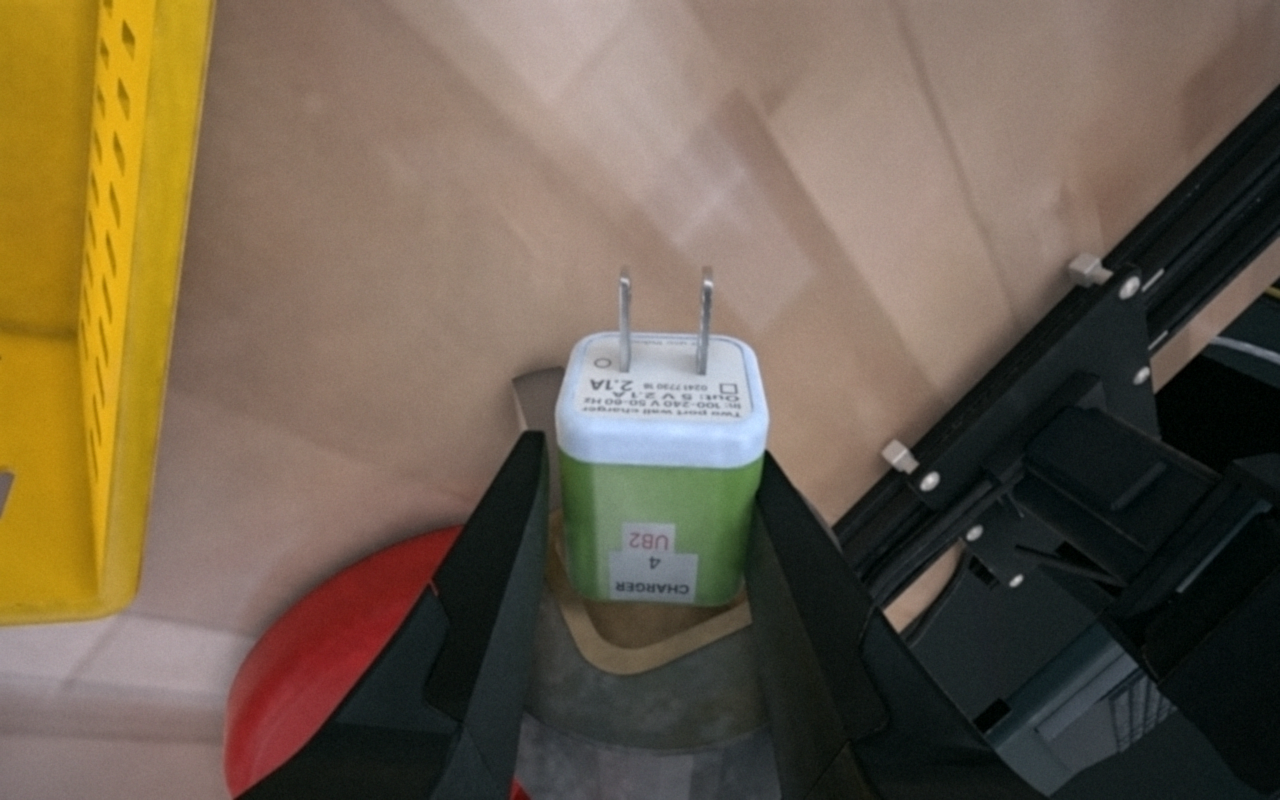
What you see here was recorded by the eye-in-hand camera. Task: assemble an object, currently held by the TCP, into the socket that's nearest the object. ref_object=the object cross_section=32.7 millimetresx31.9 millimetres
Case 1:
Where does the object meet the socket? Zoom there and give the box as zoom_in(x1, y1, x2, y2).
zoom_in(310, 210, 900, 800)
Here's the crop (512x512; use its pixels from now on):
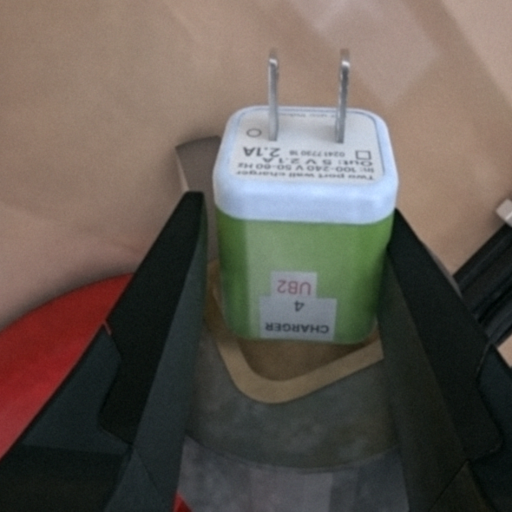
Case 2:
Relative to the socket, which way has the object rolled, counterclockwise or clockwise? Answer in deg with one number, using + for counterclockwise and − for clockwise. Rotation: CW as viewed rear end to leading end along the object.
-29
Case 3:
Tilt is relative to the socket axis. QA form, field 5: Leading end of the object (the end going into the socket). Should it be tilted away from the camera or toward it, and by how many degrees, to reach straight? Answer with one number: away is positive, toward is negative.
4°
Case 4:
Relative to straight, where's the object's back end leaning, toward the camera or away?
It's leaning away from the camera.
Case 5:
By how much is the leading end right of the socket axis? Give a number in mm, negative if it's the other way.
0.1
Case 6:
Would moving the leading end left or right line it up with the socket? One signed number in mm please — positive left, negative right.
0.1
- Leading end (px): (300, 290)
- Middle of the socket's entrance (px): (300, 300)
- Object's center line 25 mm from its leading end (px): (304, 202)
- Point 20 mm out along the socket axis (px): (301, 238)
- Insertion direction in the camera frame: [0.00, 0.80, 0.60]
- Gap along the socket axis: 3.6 mm
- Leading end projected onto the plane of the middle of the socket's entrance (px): (300, 300)
